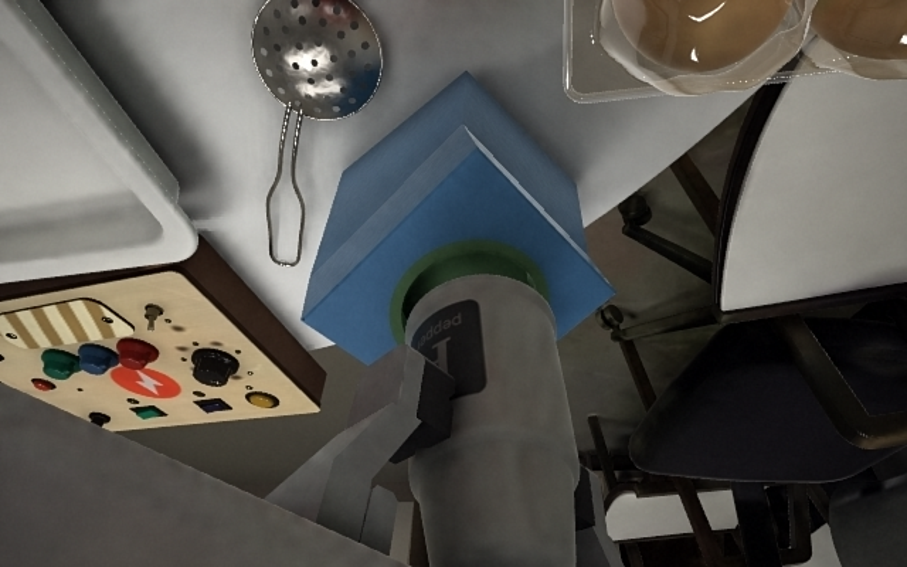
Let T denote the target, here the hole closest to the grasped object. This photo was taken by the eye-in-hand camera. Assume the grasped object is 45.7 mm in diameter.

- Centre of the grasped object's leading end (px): (480, 334)
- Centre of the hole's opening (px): (470, 313)
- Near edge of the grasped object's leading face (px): (461, 275)
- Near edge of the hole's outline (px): (452, 254)
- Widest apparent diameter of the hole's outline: 139 px
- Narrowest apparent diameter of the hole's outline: 114 px
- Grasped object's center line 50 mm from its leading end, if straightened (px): (520, 464)
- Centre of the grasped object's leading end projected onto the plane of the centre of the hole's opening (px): (471, 305)
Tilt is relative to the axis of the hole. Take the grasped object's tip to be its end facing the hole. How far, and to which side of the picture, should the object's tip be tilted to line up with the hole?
7.8° to the left
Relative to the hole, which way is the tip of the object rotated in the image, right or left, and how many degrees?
Right, 7.8 degrees
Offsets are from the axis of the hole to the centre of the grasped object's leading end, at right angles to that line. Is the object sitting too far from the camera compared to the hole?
No
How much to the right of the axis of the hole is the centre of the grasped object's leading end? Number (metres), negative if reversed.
+0.001
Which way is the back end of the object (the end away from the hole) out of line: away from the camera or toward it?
Away from the camera
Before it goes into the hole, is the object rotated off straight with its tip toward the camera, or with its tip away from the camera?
It's rotated with its tip toward the camera.
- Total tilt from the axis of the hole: 8.7°
